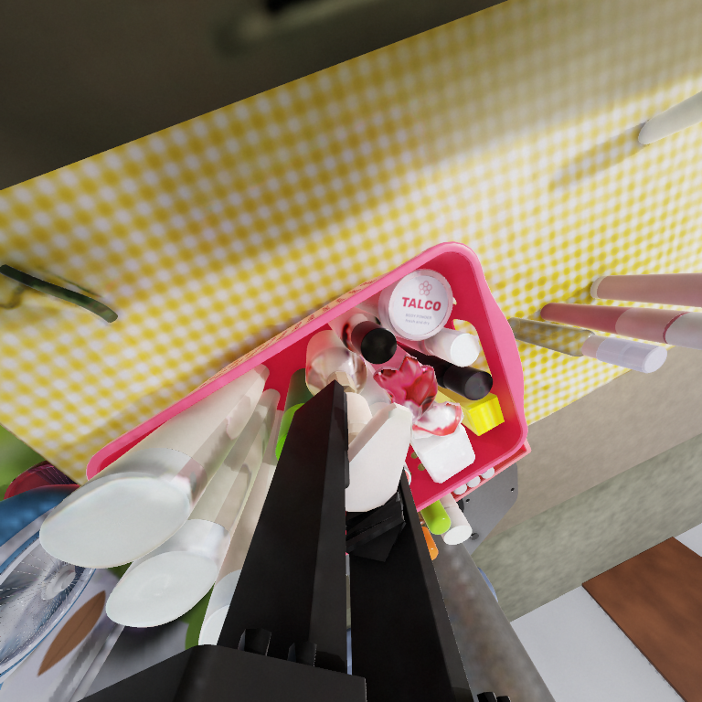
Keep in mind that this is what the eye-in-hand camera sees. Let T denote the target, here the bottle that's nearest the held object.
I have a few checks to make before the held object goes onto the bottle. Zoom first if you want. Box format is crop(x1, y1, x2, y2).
crop(250, 290, 490, 530)
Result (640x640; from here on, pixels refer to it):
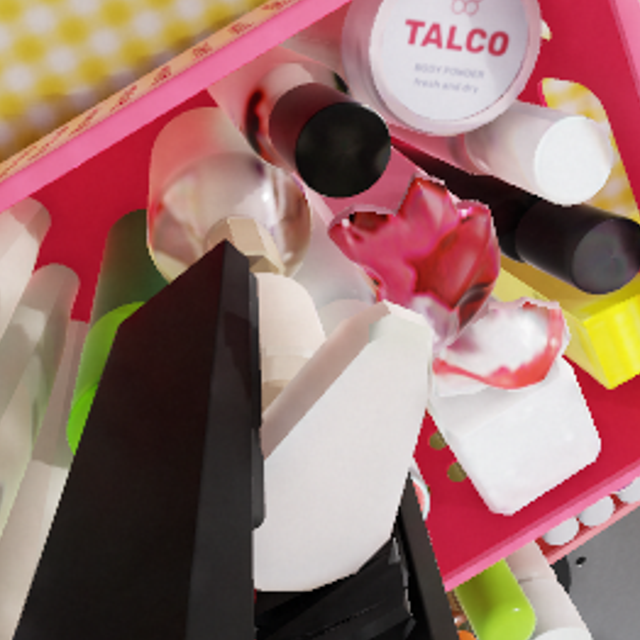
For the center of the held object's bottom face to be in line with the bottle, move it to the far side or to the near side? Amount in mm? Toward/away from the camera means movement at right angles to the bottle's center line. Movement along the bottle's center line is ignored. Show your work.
Leading end at (259, 320), bottle at (250, 281)
Gap along the axis ≈ 33.1 mm
Pushed straight on, it lands at (239, 250)
Its miss has a component of 33.1 px to the near side
Scale that way ≈ 3.3 px/mm
Offset = 33.1 / 3.3 = 10.0 mm
Answer: Far side, 10.0 mm
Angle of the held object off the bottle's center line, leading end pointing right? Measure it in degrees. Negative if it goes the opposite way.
4
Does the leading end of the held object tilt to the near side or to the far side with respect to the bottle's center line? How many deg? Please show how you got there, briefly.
Leading end at (259, 320)
30 mm back along its center line: (279, 438)
If it were straight, that would be at (290, 426)
The difference has a component of 8.2 px to the far side
At about 4.83 px/mm, that's 8.2 / 4.83 = 1.7 mm
Its back end leans asin(1.7 / 30) = 3° that way, so its leading end points to the near side
Answer: Near side, 3°
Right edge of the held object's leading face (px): (314, 306)
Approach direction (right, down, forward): [-0.18, -0.31, 0.93]
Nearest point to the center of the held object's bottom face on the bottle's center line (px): (273, 357)
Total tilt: 5°
